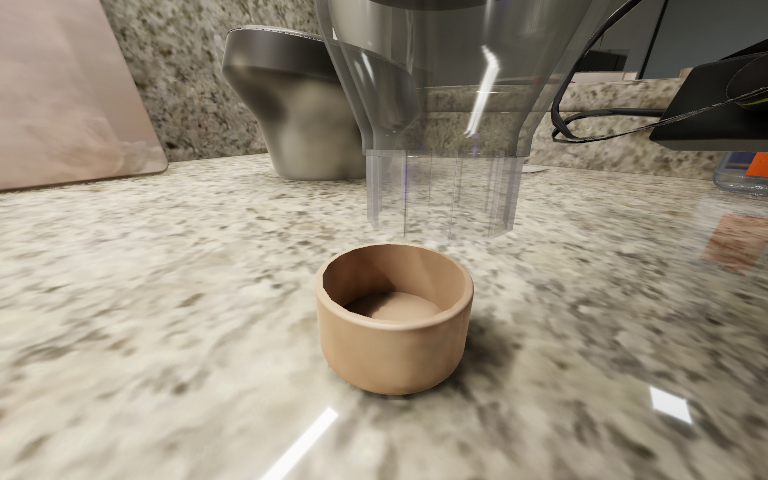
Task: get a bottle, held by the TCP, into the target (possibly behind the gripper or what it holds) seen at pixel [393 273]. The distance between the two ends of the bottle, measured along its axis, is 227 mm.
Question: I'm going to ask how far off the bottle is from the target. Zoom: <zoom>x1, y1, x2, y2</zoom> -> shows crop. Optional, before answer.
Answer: <zoom>260, 0, 710, 450</zoom>
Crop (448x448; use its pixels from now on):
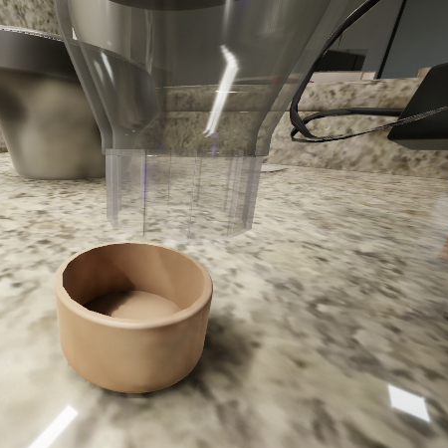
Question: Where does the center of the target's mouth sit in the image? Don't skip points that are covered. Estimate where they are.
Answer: (132, 272)
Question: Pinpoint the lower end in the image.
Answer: (176, 218)
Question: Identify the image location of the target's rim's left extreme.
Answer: (65, 267)
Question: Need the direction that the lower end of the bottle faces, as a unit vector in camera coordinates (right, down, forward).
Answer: [0.00, 0.95, 0.32]
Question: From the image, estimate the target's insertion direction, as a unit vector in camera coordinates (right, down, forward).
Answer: [-0.01, 0.91, 0.41]
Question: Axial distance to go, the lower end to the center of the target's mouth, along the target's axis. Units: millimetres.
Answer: 16 mm
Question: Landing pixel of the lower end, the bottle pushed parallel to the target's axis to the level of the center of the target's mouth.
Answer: (171, 265)
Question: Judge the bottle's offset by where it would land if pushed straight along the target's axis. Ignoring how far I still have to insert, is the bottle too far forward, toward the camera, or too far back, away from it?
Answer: It's too far back.
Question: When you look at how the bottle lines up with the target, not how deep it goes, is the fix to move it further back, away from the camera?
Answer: No
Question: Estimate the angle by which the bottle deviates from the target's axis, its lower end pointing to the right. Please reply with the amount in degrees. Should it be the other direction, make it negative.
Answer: 1
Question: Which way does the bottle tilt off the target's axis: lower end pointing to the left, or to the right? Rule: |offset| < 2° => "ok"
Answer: ok
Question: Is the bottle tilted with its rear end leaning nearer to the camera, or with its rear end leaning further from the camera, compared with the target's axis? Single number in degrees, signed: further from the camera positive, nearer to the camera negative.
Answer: 5
